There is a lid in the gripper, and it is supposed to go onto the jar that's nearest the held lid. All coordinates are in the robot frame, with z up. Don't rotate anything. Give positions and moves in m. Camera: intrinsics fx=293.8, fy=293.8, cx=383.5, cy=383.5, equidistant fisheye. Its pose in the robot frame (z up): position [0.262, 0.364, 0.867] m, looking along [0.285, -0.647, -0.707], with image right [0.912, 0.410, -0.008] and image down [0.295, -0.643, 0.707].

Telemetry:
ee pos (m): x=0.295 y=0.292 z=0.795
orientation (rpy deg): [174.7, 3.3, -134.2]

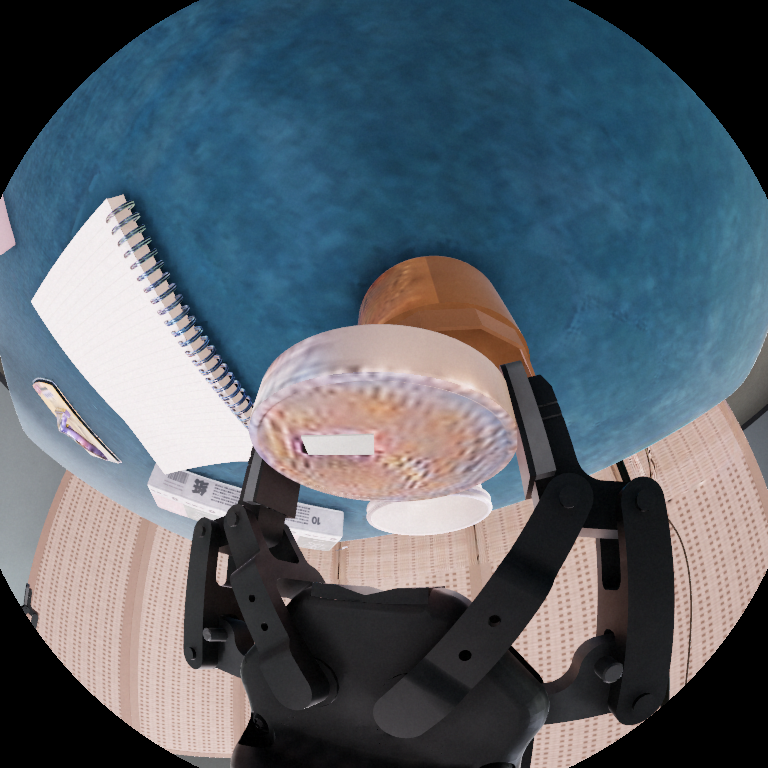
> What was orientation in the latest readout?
[174.7, 3.3, -134.2]
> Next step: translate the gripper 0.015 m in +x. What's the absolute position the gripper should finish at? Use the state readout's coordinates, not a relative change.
x=0.310 y=0.292 z=0.795
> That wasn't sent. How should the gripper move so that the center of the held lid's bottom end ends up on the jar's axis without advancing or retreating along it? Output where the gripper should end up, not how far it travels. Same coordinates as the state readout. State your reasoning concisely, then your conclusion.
Now at x=0.295 y=0.292 z=0.795
Move by x=0.027 y=0.001 z=0.000
x: 0.295 + 0.027 = 0.322
y: 0.292 + 0.001 = 0.293
z: 0.795 + 0.000 = 0.795
Answer: x=0.322 y=0.293 z=0.795
